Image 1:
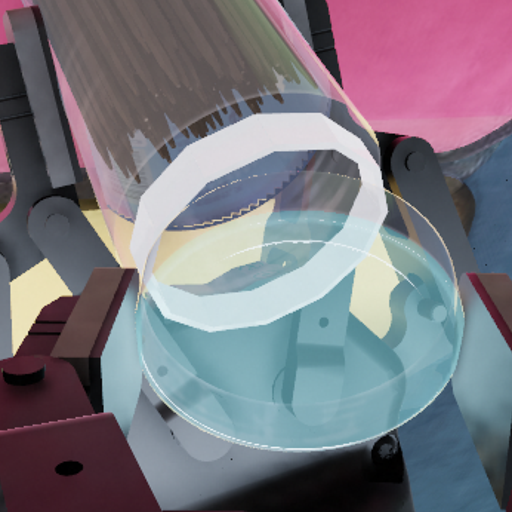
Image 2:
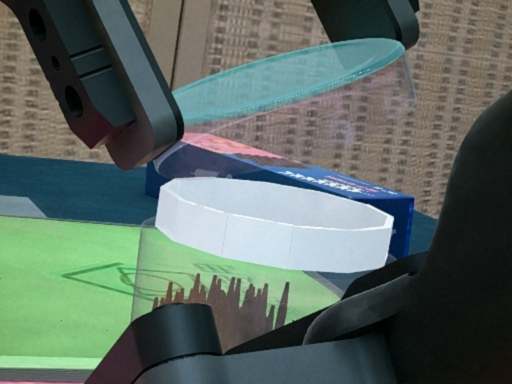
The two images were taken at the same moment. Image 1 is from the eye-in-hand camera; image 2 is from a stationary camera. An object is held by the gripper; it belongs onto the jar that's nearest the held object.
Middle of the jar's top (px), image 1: (269, 245)
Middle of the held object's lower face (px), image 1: (297, 299)
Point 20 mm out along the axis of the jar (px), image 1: (313, 326)
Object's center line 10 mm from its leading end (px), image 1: (298, 340)
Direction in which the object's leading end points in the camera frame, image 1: [0.01, -0.65, 0.76]
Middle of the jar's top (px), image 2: (278, 201)
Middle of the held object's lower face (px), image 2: (285, 133)
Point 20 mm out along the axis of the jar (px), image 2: (293, 104)
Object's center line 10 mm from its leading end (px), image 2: (272, 86)
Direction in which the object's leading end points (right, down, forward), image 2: [0.26, 0.93, 0.24]
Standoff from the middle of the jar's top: 14 mm
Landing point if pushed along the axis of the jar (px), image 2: (275, 200)
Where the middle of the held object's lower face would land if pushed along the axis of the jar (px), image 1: (267, 244)
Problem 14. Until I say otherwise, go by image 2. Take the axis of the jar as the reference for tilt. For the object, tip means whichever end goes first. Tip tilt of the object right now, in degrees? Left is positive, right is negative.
-23°
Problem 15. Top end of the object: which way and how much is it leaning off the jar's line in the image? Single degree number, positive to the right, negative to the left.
-23°
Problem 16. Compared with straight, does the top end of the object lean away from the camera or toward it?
toward
